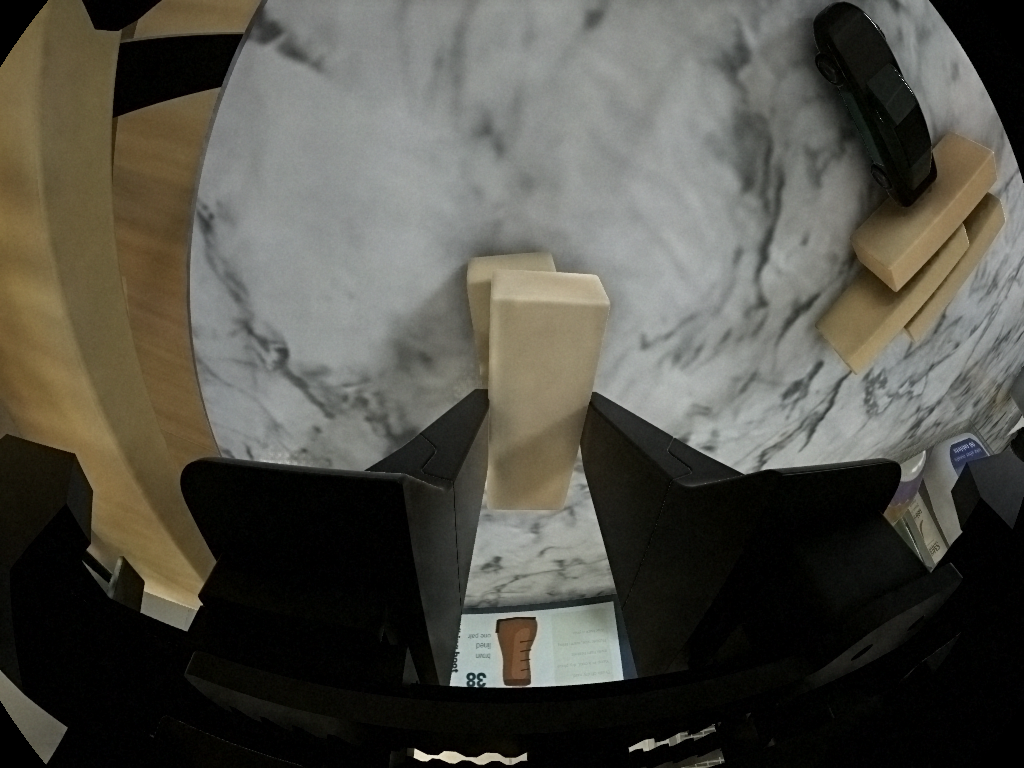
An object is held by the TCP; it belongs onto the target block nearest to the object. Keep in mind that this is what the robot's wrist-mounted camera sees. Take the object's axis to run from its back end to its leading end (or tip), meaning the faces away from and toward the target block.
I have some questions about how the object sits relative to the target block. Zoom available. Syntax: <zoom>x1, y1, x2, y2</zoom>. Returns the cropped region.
<zoom>210, 120, 690, 600</zoom>
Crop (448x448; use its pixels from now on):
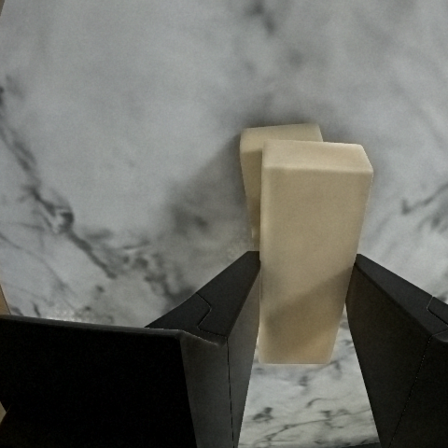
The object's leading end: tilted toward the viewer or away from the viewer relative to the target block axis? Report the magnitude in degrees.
3.7° away
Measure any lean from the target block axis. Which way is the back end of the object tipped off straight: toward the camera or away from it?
The back end is tipped toward the camera.
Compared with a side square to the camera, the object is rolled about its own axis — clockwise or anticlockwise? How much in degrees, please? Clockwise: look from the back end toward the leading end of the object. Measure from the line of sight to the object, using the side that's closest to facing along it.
8.6° clockwise
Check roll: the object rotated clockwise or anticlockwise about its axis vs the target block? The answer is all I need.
clockwise
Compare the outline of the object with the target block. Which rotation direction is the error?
Clockwise
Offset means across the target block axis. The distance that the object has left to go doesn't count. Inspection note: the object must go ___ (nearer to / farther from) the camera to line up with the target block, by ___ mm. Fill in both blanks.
Farther from, 6.6 mm
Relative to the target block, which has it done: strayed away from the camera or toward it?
toward
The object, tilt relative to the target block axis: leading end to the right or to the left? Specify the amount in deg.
0.8° right
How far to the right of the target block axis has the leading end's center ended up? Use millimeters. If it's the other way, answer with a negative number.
3.5
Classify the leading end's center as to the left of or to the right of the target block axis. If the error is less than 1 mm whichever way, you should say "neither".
right
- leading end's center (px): (301, 255)
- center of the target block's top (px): (289, 244)
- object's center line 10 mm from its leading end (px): (303, 278)
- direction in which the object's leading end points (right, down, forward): [-0.02, -0.63, 0.77]
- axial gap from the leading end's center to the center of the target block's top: 12.4 mm
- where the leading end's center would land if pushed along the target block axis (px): (298, 228)
